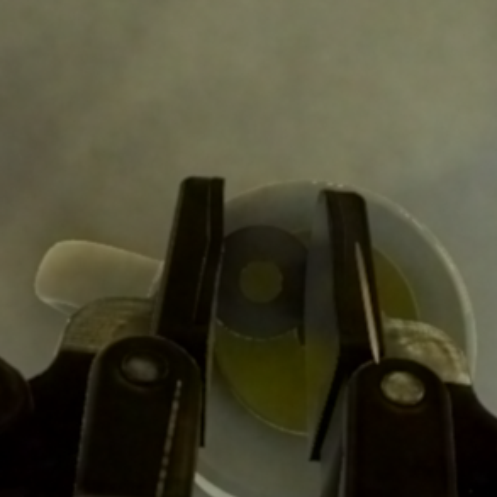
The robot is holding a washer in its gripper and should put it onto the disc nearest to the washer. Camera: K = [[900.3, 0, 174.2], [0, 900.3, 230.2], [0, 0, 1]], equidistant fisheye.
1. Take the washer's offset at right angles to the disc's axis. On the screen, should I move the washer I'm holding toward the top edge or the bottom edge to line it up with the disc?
bottom
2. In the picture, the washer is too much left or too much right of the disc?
Too much left
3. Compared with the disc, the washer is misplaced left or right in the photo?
Left
